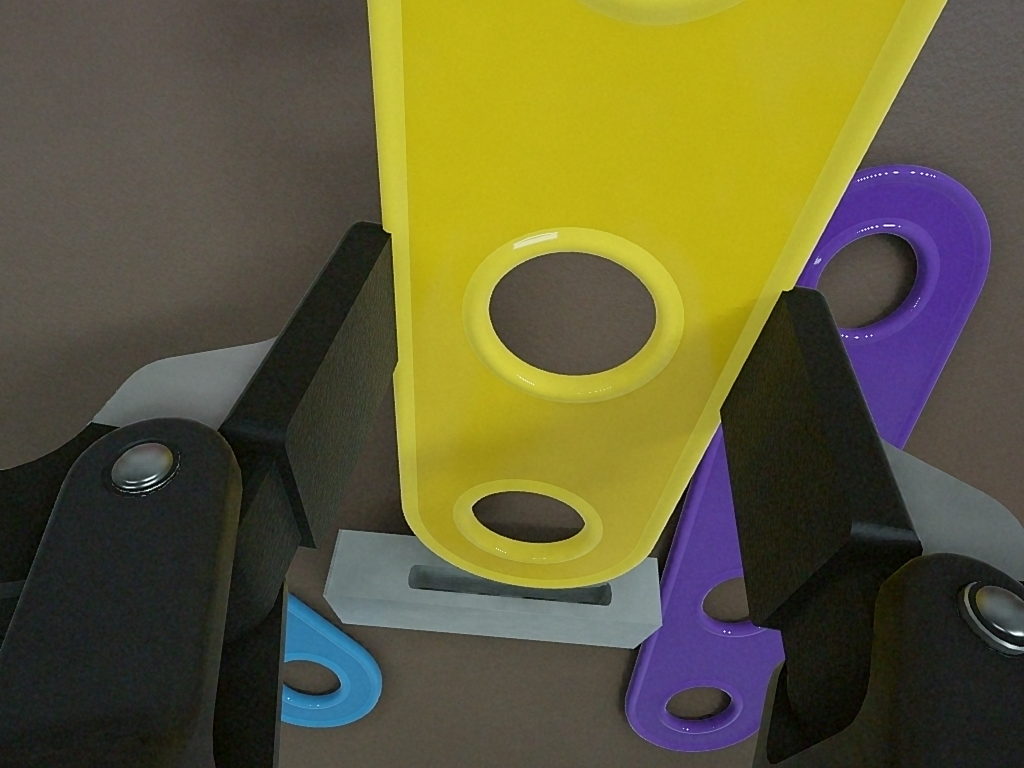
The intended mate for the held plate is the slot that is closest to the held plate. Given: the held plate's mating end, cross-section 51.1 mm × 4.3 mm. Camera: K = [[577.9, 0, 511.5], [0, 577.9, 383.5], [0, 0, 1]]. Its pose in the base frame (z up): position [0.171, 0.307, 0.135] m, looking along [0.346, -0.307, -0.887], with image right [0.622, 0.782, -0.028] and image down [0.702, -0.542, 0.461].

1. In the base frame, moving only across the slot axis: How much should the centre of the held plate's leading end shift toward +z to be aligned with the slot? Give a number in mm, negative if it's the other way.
-2.1

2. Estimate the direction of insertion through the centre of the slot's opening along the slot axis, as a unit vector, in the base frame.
[0.64, -0.62, -0.46]

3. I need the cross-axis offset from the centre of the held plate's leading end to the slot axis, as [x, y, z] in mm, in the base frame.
[-1.0, 0.6, -2.1]

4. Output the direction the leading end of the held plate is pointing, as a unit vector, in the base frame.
[0.68, -0.67, -0.30]

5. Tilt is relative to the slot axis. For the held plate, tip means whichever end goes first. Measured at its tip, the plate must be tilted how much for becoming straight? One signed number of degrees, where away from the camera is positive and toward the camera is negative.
+10°

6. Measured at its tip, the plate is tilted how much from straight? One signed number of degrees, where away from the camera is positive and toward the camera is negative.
-10°

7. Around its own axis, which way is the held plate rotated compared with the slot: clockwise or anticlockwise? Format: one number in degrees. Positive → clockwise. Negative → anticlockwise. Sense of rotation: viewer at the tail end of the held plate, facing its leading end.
5

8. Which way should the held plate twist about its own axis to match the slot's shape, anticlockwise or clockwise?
anticlockwise

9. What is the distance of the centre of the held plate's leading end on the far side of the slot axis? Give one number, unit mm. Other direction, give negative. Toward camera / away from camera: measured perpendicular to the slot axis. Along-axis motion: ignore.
-2.3
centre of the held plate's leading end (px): (515, 578)
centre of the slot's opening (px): (510, 585)
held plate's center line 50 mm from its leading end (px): (543, 446)
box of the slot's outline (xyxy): [406, 564, 612, 606]
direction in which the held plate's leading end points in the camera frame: [-0.10, 0.70, 0.71]
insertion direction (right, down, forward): [-0.07, 0.57, 0.82]
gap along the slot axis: 14.2 mm
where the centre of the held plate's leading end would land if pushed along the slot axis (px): (510, 594)
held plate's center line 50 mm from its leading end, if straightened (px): (537, 488)
